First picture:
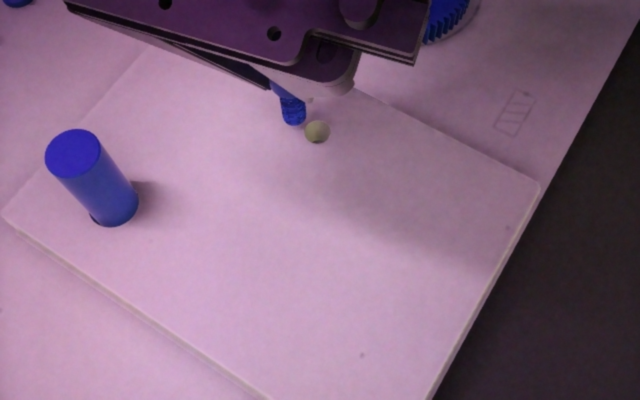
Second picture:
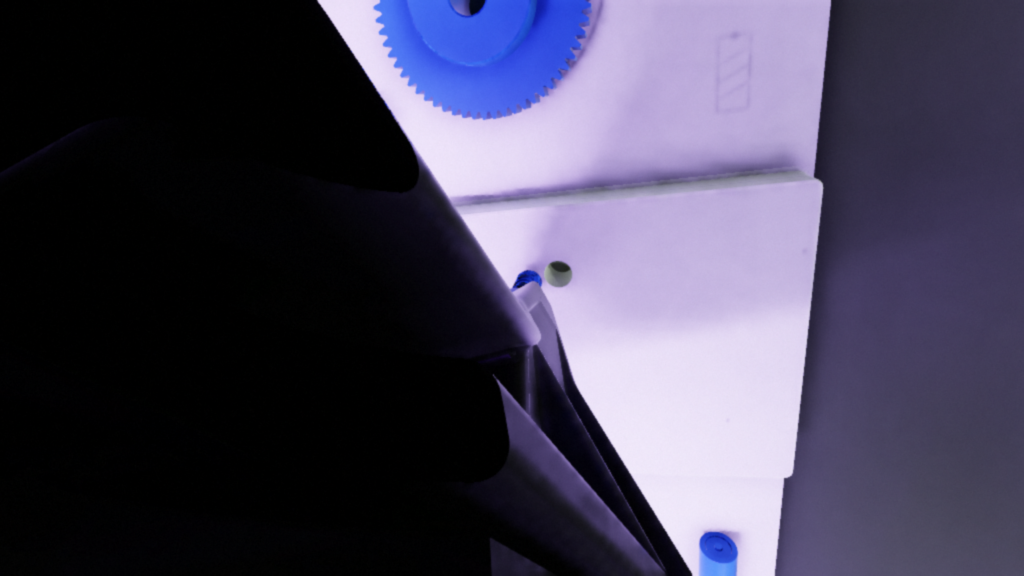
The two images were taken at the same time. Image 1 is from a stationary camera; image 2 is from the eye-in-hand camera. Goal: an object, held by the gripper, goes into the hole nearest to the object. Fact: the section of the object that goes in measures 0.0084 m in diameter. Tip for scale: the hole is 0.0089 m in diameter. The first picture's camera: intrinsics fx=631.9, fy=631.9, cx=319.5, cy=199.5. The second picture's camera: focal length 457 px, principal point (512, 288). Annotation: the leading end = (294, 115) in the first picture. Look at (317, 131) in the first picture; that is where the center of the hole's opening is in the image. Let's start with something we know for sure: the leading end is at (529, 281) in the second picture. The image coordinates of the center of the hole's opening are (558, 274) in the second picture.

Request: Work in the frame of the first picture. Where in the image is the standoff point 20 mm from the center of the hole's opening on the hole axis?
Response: (315, 100)
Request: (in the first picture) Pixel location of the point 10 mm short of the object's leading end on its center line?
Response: (292, 99)
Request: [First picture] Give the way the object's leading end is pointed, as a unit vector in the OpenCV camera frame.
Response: [0.03, 0.40, 0.91]
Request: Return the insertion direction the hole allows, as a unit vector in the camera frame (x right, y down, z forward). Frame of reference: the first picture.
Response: [0.03, 0.40, 0.91]
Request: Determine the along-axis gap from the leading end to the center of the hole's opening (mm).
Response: 3.7 mm
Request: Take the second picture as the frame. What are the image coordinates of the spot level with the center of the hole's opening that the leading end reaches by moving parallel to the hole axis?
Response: (531, 277)
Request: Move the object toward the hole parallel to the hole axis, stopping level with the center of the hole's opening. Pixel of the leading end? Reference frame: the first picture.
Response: (295, 121)
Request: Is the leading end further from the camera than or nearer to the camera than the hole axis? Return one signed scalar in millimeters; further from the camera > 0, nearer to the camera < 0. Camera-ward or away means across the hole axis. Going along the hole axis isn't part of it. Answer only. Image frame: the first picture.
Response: 5.2
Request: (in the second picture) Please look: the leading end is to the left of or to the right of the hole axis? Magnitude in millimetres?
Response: Left, 8.0 mm
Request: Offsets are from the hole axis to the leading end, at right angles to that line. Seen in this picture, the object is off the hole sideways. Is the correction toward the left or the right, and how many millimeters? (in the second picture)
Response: Toward the right, 8.0 mm
